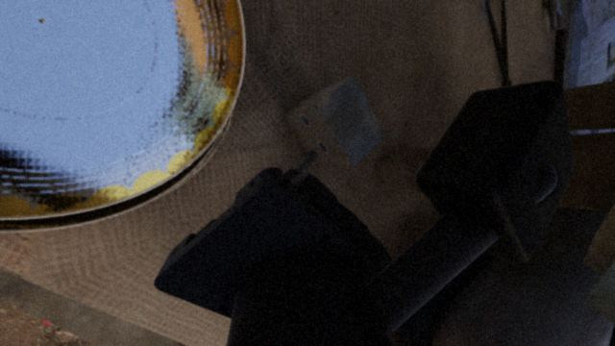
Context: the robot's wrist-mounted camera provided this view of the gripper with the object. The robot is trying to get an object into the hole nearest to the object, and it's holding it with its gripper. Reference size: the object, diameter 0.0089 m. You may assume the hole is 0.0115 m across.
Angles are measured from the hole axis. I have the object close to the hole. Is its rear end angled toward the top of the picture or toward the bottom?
Bottom
